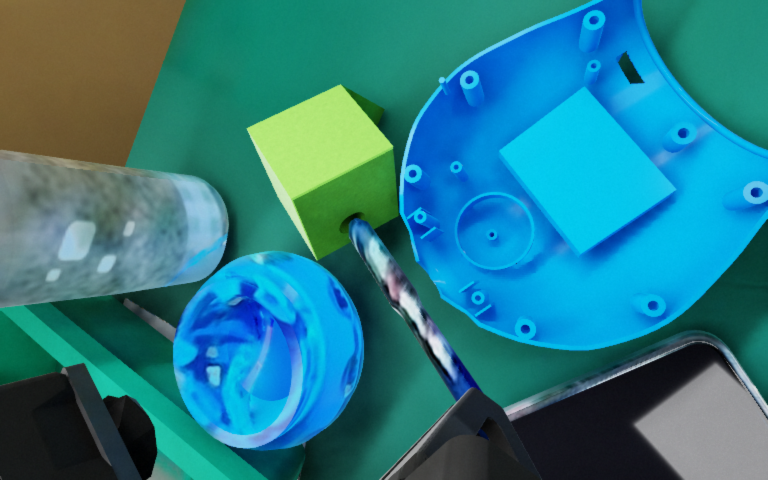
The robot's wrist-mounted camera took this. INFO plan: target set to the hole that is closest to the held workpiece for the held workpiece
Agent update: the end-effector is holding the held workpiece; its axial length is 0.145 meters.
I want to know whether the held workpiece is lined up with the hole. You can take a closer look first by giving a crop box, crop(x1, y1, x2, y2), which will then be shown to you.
crop(290, 180, 430, 320)
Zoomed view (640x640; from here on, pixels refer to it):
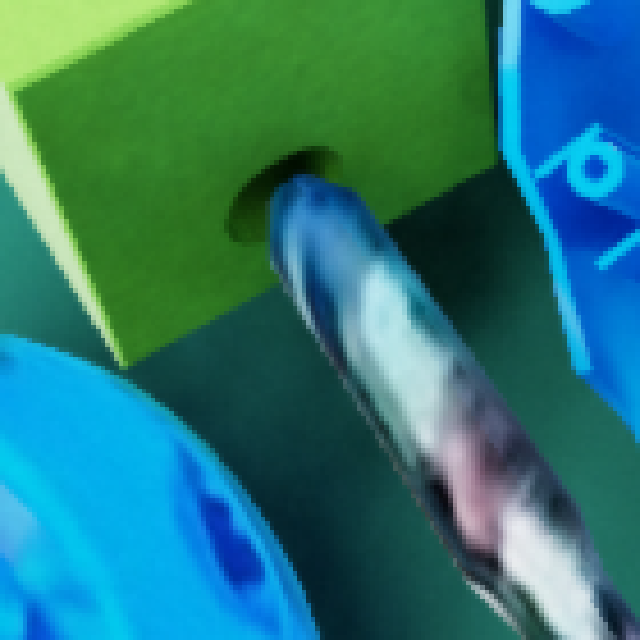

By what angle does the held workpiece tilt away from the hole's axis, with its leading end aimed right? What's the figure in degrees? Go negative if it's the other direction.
1

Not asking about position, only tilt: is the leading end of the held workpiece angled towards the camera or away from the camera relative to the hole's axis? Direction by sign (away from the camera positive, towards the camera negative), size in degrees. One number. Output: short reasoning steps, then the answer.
Leading end at (291, 193)
50 mm back along its center line: (519, 536)
If it were straight, that would be at (539, 548)
The difference has a component of 18.8 px towards the camera
At about 3.64 px/mm, that's 18.8 / 3.64 = 5.2 mm
Its rear end leans asin(5.2 / 50) = 6° that way, so its leading end points away from the camera
Final answer: 6

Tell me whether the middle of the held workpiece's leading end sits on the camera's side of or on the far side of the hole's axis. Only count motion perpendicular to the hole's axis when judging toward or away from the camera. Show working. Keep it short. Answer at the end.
Leading end at (291, 193), hole at (284, 196)
Gap along the axis ≈ 2.6 mm
Pushed straight in, it lands at (280, 177)
Its miss has a component of 18.4 px towards the camera
Scale that way ≈ 4.82 px/mm
Offset = 18.4 / 4.82 = 3.8 mm
Final answer: camera's side
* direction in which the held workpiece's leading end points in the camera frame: [-0.47, -0.68, 0.56]
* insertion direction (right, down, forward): [-0.52, -0.72, 0.47]
